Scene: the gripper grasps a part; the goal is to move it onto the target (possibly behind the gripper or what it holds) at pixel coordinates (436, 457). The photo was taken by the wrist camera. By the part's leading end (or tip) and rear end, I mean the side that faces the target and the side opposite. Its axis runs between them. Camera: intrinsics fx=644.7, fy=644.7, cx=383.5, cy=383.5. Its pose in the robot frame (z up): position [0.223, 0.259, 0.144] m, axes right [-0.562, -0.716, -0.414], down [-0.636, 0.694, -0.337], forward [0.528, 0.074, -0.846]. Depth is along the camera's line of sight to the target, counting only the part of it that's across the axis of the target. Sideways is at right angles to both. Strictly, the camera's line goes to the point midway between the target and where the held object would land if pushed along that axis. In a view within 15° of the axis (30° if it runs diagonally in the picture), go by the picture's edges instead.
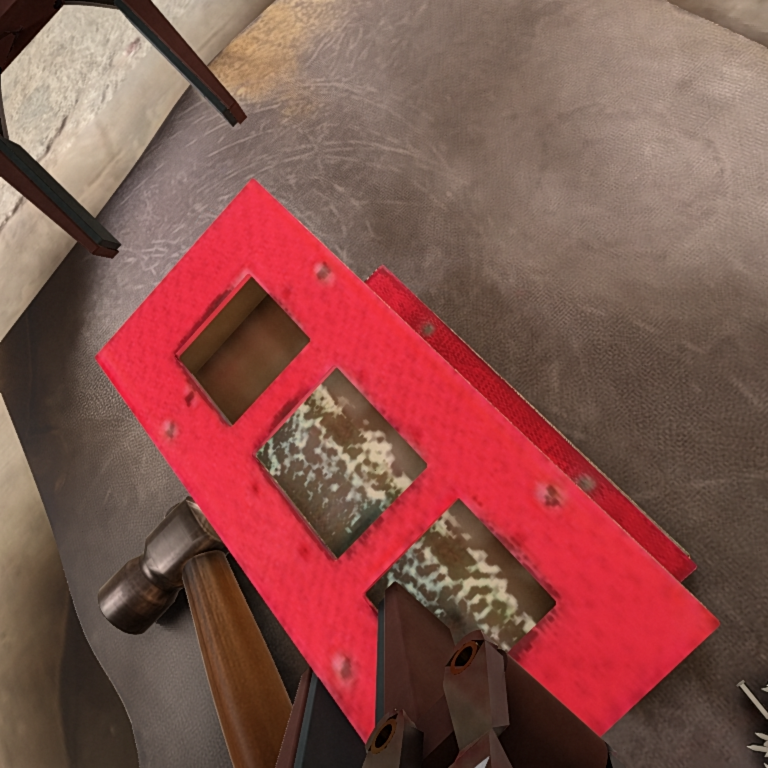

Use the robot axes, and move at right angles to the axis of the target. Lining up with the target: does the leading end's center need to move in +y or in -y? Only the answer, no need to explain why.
-y
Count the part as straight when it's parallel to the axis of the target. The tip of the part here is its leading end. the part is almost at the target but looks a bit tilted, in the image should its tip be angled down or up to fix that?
its tip should be angled down.
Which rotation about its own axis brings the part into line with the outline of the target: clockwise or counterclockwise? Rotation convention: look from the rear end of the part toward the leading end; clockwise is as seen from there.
clockwise
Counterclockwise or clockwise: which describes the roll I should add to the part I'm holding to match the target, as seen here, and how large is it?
Clockwise, 2°.
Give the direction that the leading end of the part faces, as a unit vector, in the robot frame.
[0.13, -0.04, -0.99]
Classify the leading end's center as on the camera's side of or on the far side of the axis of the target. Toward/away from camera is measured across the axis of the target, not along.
camera's side
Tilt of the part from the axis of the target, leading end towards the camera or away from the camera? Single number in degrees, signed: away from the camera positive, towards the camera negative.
7
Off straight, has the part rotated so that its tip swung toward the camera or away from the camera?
Away from the camera
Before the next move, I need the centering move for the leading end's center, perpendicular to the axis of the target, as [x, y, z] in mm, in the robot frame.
[12.7, -11.0, 0.0]
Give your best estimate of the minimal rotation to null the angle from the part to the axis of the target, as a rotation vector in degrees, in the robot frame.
[2, 7, 0]
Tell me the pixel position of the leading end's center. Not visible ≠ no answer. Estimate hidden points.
(385, 473)
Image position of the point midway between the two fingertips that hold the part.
(375, 658)
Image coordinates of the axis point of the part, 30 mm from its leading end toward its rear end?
(348, 462)
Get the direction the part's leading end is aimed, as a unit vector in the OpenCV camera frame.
[0.36, 0.22, 0.90]
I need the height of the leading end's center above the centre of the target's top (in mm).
47.3 mm
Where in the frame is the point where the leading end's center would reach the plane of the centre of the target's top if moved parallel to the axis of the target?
(435, 499)
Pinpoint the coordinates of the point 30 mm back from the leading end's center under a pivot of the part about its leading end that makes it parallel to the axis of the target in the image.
(343, 450)
